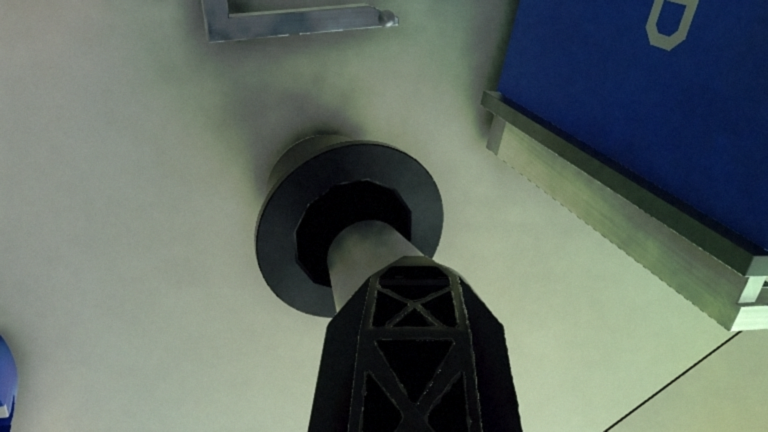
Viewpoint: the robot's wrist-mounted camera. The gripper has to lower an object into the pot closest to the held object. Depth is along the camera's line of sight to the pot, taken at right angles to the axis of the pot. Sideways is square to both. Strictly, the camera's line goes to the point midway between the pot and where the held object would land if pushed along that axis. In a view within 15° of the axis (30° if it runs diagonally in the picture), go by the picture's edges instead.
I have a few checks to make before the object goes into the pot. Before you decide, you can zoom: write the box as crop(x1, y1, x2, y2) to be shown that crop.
crop(280, 130, 530, 380)
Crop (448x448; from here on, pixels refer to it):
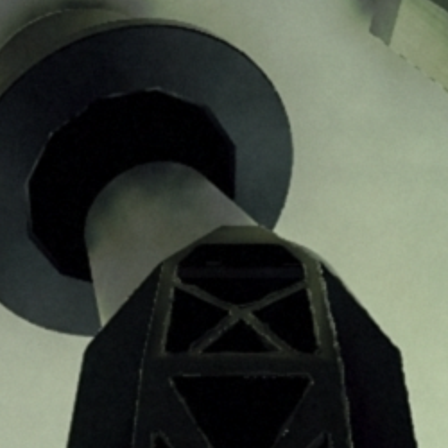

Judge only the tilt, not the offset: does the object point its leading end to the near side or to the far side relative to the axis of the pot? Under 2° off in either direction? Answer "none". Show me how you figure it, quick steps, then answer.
Leading end at [152, 223]
10 mm back along its center line: [173, 259]
If it were straight, that would be at [175, 259]
The difference has a component of 1.2 px to the near side
At about 5.84 px/mm, that's 1.2 / 5.84 = 0.2 mm
Its rear end leans asin(0.2 / 10) = 1° that way, so its leading end points to the far side
So: none

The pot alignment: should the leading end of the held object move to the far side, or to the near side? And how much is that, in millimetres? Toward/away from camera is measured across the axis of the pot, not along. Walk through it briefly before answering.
Leading end at [152, 223], pot at [133, 190]
Gap along the axis ≈ 1.9 mm
Pushed straight in, it lands at [148, 216]
Its miss has a component of 30.0 px to the far side
Scale that way ≈ 5.76 px/mm
Offset = 30.0 / 5.76 = 5.2 mm
So: 5.2 mm to the near side

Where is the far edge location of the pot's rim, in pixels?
[180, 262]

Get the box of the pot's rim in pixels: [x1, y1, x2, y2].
[28, 92, 232, 282]

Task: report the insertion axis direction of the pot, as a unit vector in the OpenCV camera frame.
[-0.34, -0.44, 0.83]

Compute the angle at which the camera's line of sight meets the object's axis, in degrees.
34

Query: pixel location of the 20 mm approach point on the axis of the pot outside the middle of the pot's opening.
[181, 263]

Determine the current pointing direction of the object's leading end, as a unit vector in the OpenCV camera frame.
[-0.30, -0.44, 0.84]

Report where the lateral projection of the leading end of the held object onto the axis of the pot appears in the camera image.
[137, 197]
